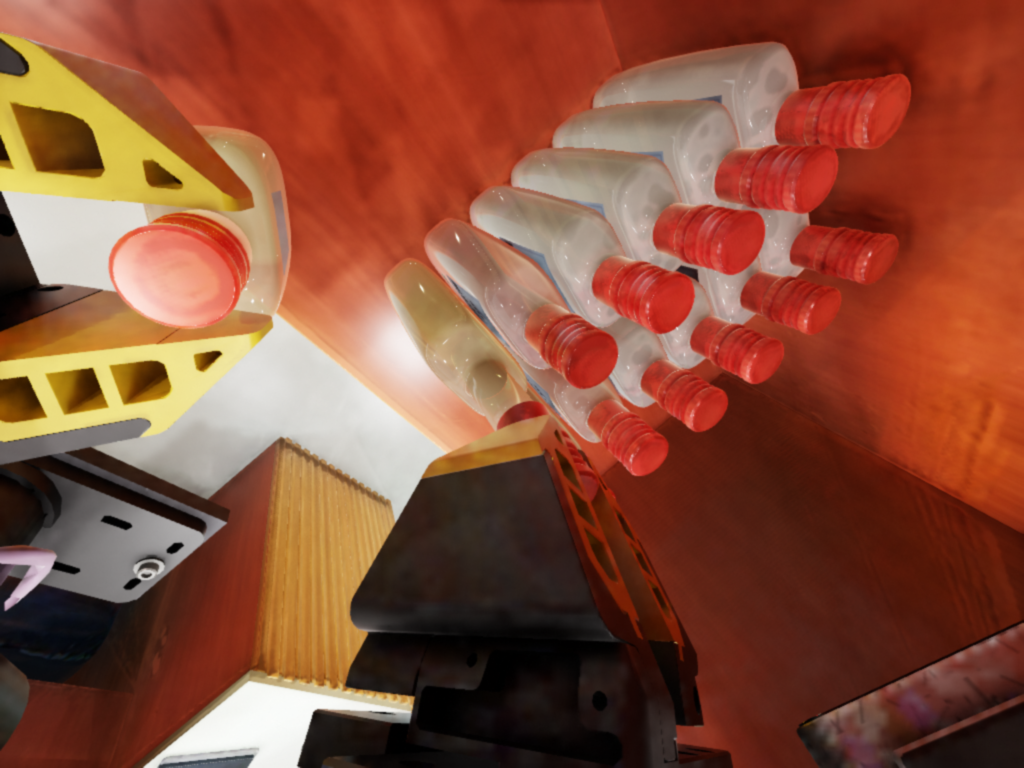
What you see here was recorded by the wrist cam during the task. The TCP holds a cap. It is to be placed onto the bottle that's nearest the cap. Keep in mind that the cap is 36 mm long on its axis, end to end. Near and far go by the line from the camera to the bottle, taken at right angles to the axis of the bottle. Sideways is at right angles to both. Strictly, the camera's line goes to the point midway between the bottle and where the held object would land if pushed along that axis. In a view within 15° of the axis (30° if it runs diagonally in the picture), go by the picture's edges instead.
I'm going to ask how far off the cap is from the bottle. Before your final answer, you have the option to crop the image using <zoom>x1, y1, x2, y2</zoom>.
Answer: <zoom>480, 350, 590, 460</zoom>
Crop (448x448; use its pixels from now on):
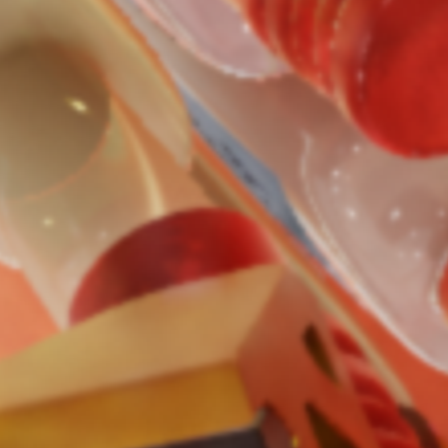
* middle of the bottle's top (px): (143, 274)
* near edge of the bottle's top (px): (95, 211)
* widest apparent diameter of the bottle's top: 201 px
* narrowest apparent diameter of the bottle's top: 151 px
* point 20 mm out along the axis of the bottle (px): (240, 401)
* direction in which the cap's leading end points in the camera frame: [-0.35, -0.56, 0.75]
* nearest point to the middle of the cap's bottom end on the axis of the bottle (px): (161, 297)
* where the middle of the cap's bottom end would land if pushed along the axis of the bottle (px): (155, 273)
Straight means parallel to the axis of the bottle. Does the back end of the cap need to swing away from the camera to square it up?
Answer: No
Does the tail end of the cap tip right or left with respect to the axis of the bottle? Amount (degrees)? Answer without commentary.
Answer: 5° left
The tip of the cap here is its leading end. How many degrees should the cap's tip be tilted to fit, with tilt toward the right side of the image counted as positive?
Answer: -5°
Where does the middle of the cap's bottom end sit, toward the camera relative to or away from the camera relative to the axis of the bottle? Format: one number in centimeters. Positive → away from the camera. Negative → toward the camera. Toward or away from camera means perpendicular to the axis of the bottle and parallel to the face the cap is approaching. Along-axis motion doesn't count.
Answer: 0.1
